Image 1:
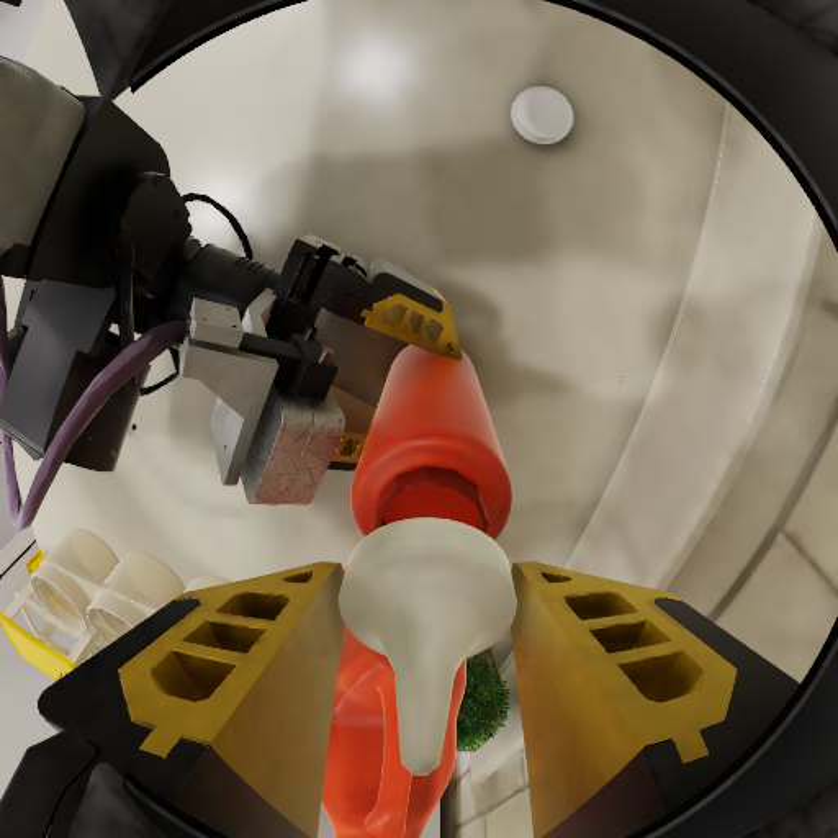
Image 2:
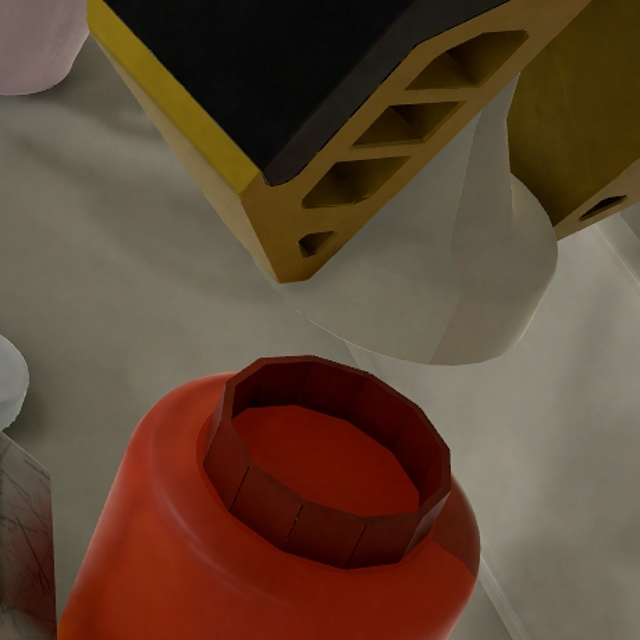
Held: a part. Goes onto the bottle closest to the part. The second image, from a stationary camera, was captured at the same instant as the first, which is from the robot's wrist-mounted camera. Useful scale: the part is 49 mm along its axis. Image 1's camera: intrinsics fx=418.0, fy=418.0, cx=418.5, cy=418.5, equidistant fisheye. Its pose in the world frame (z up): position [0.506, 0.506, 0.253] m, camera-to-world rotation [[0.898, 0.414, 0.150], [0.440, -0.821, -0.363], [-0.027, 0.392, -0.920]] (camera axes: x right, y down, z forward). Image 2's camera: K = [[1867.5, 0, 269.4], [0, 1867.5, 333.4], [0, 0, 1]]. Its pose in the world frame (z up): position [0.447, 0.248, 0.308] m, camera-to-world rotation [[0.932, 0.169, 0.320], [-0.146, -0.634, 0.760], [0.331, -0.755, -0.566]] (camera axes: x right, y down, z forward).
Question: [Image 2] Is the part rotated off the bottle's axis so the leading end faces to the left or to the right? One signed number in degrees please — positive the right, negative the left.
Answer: 1.1
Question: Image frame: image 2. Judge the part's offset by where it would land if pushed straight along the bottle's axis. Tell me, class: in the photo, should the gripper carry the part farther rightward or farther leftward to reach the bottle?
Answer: It should carry it farther rightward.
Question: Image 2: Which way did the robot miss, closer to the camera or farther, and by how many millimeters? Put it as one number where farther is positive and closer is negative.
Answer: +2.2 mm
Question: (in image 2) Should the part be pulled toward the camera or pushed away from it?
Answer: pulled
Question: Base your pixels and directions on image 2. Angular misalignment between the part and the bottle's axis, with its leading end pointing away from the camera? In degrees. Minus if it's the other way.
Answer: 0.4
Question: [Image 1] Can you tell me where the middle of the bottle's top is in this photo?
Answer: (431,529)
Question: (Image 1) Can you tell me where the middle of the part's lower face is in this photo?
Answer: (428,579)
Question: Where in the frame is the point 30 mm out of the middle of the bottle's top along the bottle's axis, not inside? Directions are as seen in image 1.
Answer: (430,603)
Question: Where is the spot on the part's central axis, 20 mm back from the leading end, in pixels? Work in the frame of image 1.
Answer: (425,644)
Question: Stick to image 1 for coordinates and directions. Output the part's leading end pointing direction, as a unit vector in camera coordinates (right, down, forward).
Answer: [0.04, -0.38, 0.92]
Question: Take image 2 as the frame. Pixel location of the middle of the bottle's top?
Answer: (338,434)
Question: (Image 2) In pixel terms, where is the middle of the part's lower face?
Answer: (385,270)
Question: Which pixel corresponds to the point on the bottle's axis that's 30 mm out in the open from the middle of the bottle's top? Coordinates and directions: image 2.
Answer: (419,268)
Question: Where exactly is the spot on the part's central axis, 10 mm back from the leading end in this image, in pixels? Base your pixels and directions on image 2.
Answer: (411,210)
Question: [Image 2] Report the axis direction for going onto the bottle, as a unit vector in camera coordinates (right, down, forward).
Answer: [-0.33, 0.75, 0.57]
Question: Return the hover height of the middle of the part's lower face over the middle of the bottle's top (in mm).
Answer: 26.0
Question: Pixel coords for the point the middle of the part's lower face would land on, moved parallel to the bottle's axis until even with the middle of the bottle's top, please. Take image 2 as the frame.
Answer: (317,413)
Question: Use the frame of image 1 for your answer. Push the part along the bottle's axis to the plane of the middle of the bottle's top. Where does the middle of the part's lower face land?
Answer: (429,517)
